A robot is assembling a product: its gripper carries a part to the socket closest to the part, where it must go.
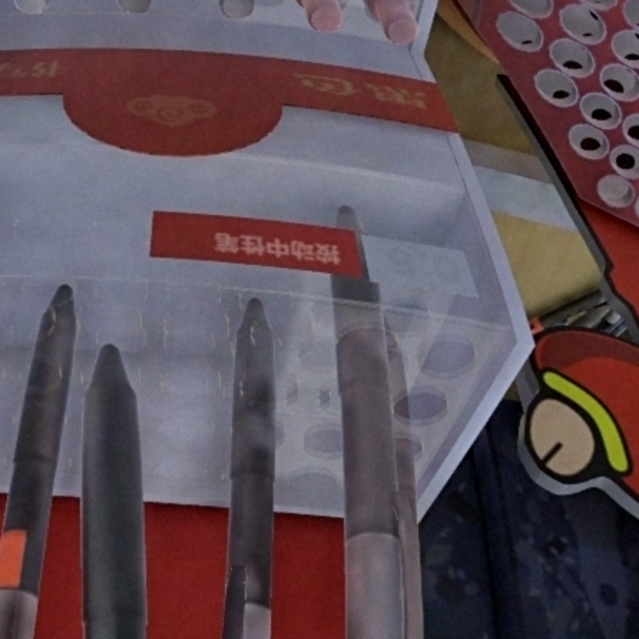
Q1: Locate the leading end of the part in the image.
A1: x=109, y=347
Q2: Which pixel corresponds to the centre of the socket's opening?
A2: x=108, y=324
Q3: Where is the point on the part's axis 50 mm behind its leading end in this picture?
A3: x=113, y=576
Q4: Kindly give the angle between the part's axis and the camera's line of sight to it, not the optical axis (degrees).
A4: 48°
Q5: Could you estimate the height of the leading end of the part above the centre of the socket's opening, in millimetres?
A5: 4 mm
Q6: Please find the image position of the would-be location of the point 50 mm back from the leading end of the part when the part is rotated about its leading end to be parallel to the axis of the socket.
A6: x=82, y=574
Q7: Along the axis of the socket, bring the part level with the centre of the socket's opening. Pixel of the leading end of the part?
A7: x=110, y=333
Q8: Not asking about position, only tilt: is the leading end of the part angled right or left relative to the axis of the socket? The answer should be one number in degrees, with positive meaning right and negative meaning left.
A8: -6
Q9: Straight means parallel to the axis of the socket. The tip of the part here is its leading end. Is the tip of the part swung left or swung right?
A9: It's swung left.
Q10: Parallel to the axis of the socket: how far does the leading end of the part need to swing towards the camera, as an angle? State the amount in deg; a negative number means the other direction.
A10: 0
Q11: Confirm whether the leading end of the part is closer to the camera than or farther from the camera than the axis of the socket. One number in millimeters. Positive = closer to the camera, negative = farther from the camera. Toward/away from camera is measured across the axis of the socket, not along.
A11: -2
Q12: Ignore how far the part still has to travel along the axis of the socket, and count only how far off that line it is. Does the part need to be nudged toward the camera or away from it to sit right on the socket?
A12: Toward it
